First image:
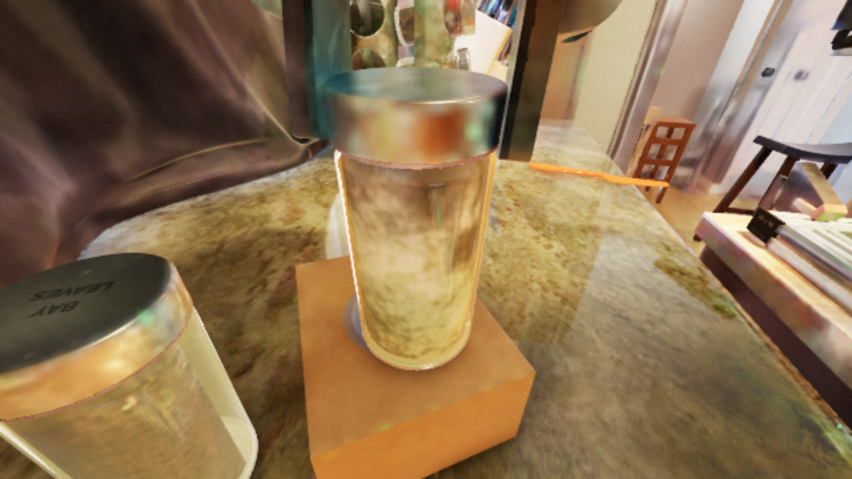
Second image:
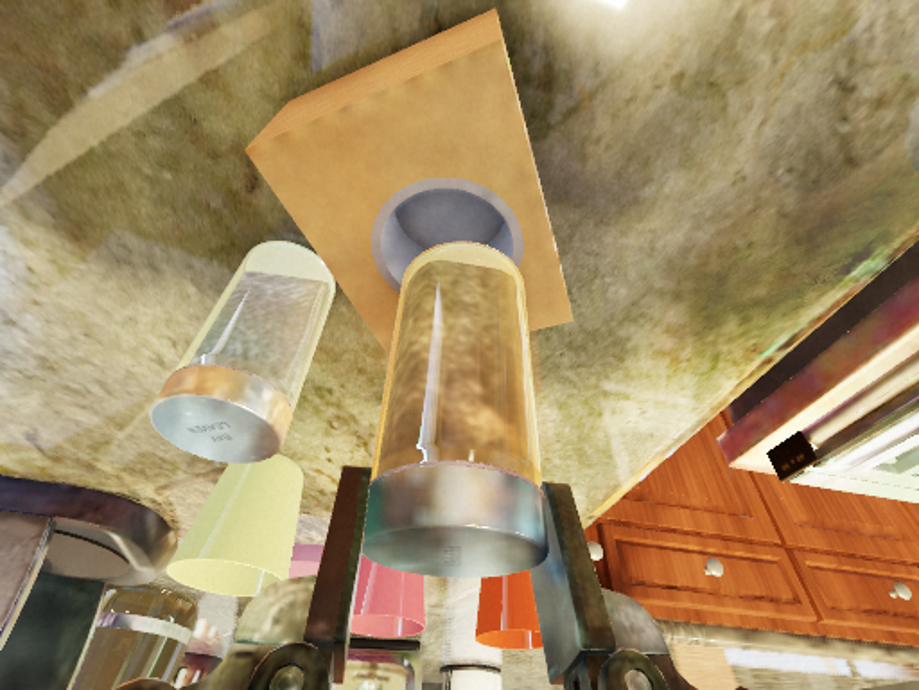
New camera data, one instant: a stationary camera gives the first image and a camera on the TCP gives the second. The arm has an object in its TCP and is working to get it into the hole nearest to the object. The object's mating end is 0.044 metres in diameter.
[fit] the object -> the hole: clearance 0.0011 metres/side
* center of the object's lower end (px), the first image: [416, 324]
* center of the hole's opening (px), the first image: [404, 309]
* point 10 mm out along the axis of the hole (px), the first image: [403, 292]
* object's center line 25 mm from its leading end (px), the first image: [416, 280]
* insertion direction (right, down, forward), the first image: [-0.02, 0.85, 0.52]
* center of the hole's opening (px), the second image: [447, 251]
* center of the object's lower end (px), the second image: [463, 287]
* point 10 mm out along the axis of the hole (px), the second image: [445, 267]
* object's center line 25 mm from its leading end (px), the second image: [461, 339]
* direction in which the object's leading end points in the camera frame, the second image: [0.03, -0.77, 0.64]
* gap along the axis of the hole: 3.9 mm
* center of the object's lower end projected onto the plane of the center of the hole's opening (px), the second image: [463, 280]
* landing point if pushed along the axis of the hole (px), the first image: [416, 330]
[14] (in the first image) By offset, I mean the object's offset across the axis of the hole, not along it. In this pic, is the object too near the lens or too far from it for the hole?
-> Too near
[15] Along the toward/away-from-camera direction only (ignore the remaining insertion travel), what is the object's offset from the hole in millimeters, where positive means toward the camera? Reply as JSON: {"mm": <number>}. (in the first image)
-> {"mm": 12.9}
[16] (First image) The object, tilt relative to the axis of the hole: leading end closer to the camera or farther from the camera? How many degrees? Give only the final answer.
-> 5° farther
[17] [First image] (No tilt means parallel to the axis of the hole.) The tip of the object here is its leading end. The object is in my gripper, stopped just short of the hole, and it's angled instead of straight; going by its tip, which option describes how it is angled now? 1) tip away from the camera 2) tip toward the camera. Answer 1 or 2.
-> 1
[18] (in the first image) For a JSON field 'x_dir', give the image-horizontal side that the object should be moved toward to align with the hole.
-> left
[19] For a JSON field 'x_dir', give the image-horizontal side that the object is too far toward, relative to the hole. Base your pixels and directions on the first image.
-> right
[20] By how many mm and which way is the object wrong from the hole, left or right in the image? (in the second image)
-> 6.5 mm right
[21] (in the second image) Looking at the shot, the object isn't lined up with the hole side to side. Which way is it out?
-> Right
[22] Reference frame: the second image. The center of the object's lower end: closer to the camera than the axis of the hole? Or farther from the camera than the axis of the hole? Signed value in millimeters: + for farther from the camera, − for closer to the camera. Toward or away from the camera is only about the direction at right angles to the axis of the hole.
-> 12.4
